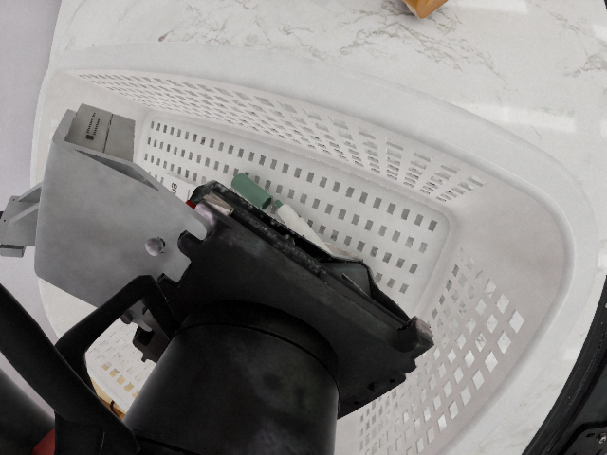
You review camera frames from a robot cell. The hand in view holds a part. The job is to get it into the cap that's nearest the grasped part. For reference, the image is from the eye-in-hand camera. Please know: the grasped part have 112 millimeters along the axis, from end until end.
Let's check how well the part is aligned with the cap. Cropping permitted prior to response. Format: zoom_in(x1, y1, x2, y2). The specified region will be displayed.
zoom_in(220, 150, 320, 250)
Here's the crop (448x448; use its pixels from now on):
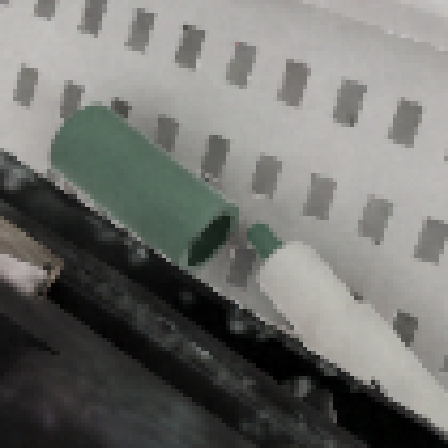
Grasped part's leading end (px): (253, 227)
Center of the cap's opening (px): (209, 240)
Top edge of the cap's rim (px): (230, 214)
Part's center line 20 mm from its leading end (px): (327, 316)
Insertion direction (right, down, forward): [-0.77, -0.61, 0.21]
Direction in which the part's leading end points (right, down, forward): [-0.59, -0.71, 0.39]
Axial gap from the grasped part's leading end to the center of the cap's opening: 3 mm
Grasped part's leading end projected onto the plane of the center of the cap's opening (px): (238, 215)
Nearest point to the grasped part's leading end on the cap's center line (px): (225, 252)
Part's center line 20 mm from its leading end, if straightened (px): (351, 303)
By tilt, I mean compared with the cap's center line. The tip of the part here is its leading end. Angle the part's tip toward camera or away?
toward
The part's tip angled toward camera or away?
away
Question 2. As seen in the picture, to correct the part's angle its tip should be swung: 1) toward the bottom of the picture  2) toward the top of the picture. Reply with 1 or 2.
1
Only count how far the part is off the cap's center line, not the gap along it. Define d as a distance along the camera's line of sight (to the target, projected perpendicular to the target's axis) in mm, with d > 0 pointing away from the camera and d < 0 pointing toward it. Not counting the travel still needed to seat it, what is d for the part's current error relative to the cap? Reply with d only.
3
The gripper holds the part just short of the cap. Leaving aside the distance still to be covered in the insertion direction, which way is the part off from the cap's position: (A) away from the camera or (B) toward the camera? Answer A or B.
A
